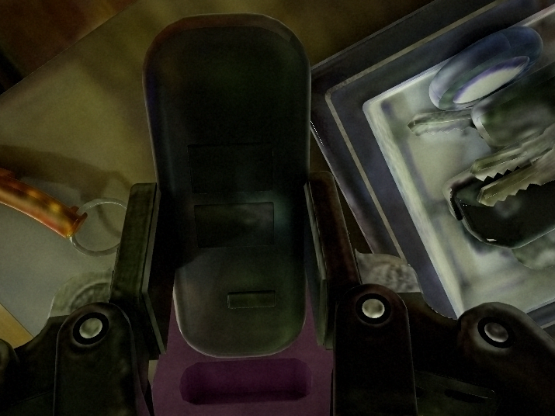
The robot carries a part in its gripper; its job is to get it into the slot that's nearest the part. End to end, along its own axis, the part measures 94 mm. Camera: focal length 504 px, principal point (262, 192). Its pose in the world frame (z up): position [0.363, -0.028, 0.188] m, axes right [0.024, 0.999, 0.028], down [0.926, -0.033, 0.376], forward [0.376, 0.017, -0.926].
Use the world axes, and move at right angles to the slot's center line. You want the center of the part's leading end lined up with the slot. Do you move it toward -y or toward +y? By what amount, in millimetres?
+y, 0.1 mm

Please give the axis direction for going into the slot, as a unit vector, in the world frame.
[1.00, 0.00, 0.00]

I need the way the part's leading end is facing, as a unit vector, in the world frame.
[0.99, 0.01, -0.12]

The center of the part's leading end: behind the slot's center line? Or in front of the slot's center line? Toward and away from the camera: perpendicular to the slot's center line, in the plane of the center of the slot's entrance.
In front

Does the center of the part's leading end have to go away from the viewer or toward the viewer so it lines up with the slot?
Away

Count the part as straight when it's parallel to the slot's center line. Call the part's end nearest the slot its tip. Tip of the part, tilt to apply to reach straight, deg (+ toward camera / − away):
7°

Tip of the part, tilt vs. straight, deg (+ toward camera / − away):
-7°

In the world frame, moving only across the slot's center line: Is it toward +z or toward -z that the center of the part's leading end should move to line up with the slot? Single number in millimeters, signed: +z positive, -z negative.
-4.5

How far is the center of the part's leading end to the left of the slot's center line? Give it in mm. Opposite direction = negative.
0.2

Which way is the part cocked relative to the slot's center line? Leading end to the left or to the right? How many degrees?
Right, 1 degree

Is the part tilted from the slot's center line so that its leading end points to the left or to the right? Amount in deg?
Right, 1 degree

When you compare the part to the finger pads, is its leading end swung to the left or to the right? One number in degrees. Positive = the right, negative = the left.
-1

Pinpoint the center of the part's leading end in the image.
(244, 348)

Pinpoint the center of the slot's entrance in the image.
(246, 380)

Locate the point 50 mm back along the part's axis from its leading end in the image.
(234, 200)

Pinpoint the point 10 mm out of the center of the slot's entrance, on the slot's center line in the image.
(245, 354)

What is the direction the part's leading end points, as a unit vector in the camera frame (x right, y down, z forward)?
[0.03, 0.88, 0.48]

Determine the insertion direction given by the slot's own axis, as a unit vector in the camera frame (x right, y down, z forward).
[0.02, 0.93, 0.38]

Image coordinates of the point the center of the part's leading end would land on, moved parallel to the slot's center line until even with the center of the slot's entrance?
(246, 390)

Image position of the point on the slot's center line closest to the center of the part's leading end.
(244, 338)
